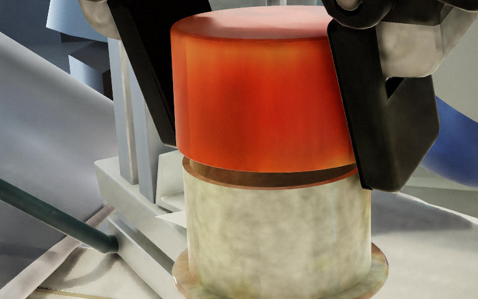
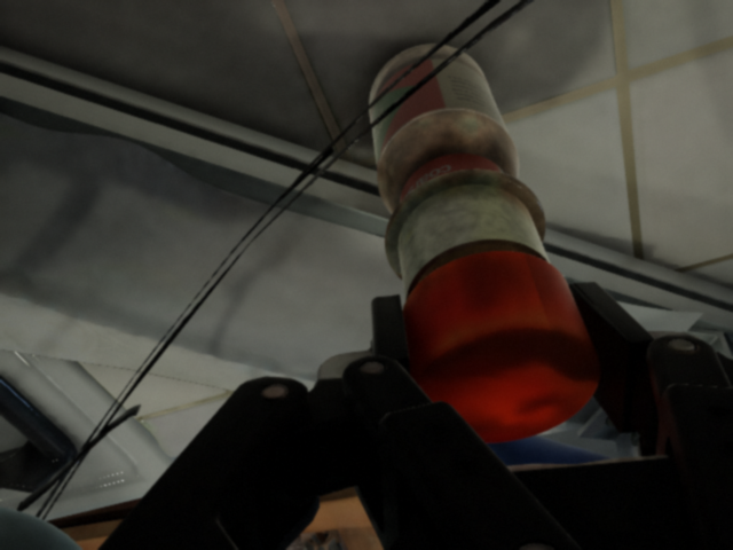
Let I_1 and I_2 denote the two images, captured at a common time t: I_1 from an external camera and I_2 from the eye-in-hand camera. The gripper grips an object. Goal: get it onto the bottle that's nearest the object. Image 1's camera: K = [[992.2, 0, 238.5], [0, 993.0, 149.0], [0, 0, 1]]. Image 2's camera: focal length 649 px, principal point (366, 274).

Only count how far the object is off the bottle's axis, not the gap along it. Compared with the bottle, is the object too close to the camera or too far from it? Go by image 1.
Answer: Too far
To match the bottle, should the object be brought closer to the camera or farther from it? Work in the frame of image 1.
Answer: Closer
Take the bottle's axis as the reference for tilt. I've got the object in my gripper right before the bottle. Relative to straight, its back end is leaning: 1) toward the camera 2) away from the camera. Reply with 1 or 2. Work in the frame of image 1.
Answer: 2
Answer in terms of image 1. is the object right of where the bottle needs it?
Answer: yes
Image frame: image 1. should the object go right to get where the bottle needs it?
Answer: no
